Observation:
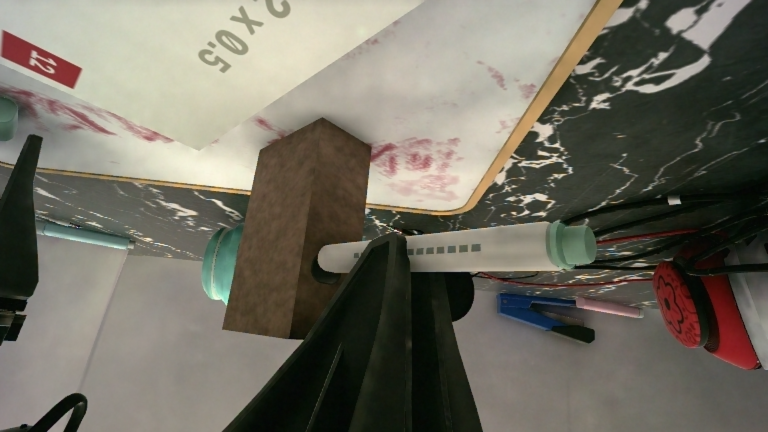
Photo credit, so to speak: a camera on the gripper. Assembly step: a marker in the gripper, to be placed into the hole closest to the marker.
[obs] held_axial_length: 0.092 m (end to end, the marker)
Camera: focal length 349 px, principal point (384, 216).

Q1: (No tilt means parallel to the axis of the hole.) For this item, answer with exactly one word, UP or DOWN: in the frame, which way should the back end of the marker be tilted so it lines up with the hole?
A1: UP
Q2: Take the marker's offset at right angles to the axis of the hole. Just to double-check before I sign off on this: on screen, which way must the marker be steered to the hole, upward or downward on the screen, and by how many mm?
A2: Downward, 3.8 mm
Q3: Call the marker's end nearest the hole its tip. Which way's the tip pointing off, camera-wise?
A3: Away from the camera.
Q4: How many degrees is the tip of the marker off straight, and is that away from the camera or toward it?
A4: 5°, away from the camera
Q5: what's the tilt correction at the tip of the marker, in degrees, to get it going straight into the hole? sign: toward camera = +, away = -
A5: +5°
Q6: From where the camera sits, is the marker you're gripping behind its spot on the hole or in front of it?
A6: In front
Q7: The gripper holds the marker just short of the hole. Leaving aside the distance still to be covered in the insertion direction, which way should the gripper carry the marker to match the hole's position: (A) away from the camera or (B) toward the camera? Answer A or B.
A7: A
